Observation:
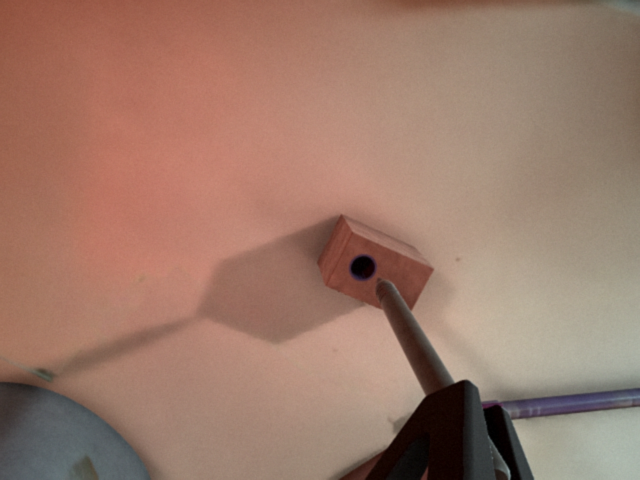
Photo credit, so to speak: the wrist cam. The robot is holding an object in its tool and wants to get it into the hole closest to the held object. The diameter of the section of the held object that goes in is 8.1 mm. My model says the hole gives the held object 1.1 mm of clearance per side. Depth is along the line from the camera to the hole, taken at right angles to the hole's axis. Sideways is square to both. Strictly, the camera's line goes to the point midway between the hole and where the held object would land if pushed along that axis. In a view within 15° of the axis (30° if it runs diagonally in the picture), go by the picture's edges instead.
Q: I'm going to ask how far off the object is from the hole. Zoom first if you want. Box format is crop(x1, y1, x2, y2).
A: crop(330, 230, 430, 330)
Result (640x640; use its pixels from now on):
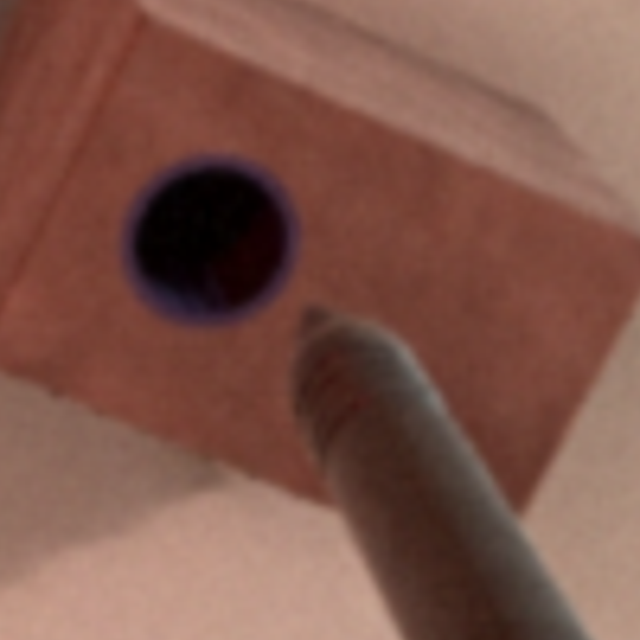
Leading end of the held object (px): [308, 309]
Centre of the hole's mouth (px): [210, 241]
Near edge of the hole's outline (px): [173, 178]
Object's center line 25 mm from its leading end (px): [376, 430]
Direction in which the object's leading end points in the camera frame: [-0.06, -0.22, 0.97]
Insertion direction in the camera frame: [-0.11, -0.27, 0.96]
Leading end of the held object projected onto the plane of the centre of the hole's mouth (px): [285, 270]
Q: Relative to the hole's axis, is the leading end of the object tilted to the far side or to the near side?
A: Far side
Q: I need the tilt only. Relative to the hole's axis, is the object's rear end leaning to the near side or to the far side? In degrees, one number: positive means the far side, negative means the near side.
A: -4
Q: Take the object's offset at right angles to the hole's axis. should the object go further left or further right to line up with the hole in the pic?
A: further left
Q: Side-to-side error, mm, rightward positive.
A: 3 mm
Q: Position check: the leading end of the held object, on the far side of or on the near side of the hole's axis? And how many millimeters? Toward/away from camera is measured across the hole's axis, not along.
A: Far side, 4 mm
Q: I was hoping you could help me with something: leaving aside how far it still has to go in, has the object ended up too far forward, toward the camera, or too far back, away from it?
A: back
